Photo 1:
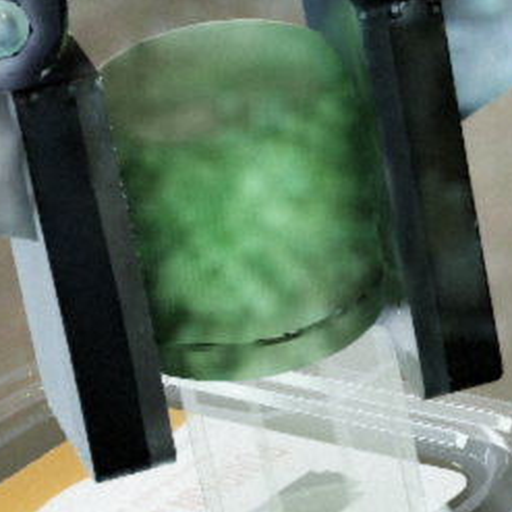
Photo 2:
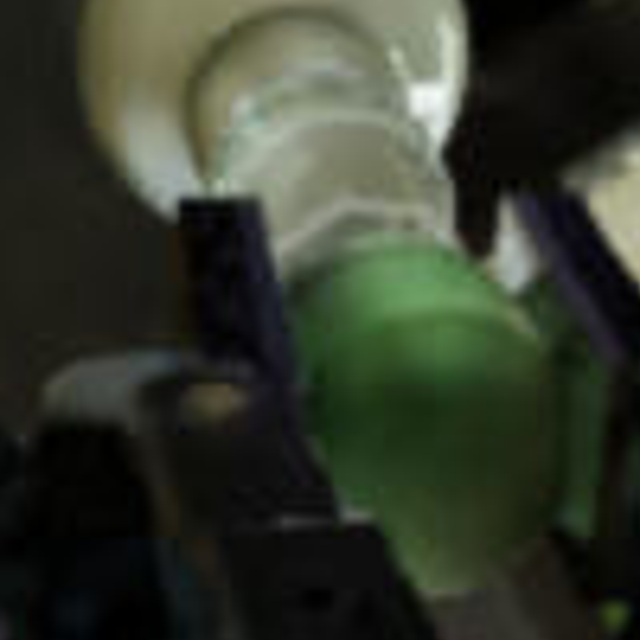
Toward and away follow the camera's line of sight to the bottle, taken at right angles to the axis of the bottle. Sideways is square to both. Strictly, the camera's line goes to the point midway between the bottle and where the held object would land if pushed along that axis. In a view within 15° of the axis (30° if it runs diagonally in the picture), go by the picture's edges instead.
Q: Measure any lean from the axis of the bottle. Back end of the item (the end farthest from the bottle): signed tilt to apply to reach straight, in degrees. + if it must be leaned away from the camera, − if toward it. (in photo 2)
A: 7.9°
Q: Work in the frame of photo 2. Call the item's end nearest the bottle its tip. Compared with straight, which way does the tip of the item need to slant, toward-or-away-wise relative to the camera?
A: Toward the camera
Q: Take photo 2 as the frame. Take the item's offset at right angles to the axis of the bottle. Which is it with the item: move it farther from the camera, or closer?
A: Move it closer to the camera, 4.7 mm.
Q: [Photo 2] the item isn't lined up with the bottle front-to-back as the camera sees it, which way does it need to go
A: forward, toward the camera
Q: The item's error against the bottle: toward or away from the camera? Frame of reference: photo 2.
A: Away
